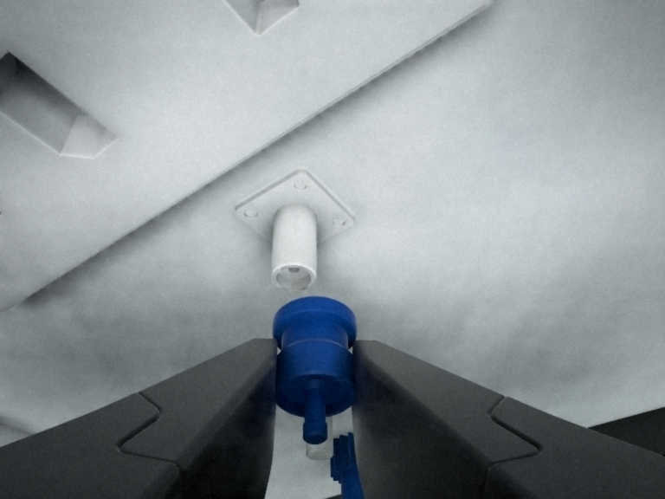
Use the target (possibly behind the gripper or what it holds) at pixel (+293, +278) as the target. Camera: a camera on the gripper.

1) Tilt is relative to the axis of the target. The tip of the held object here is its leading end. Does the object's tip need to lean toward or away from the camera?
It needs to lean toward the camera.
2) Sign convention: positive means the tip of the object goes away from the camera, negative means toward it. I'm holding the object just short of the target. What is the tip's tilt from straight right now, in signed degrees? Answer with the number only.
5
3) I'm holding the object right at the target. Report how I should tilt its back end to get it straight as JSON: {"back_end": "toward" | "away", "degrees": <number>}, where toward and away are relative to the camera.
{"back_end": "away", "degrees": 5}
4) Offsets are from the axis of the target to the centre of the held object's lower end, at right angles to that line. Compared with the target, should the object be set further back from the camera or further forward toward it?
Further forward
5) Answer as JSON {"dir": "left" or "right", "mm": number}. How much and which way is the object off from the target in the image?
{"dir": "right", "mm": 3.8}
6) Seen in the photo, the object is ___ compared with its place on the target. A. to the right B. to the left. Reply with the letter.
A
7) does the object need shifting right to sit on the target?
no
